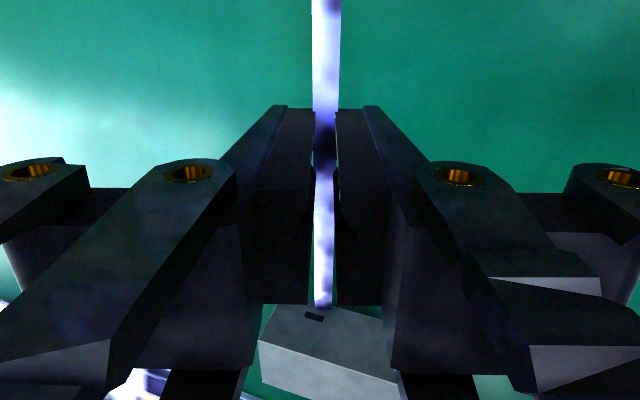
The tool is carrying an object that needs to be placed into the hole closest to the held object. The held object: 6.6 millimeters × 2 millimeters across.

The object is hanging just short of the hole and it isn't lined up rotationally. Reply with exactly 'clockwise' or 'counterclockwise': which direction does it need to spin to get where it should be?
clockwise

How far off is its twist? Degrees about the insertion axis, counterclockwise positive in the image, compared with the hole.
+16

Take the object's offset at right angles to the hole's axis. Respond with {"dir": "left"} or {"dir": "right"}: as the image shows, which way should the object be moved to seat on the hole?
{"dir": "left"}

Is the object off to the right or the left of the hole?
It's off to the right.

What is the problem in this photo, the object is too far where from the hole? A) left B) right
B

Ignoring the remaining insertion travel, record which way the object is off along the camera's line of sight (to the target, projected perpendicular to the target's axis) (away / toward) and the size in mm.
Away, 3.8 mm

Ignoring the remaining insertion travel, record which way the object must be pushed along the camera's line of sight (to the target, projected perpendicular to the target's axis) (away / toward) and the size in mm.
Toward, 3.8 mm
